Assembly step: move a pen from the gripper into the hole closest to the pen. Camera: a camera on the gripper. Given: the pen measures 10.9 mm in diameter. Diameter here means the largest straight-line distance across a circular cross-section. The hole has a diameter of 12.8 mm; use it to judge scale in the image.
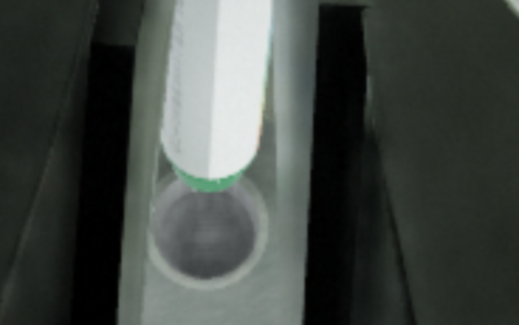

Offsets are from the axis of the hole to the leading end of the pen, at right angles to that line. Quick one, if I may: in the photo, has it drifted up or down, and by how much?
Up, 7.3 mm
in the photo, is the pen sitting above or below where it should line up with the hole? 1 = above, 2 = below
1
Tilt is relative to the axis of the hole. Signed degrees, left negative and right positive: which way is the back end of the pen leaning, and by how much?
+1.6°
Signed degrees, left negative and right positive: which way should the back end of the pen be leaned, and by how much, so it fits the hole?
-1.6°
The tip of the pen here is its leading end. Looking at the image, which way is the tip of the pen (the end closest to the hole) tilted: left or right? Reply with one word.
left
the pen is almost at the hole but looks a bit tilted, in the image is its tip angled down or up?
its tip is angled down.
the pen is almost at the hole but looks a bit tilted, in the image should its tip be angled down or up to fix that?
its tip should be angled up.
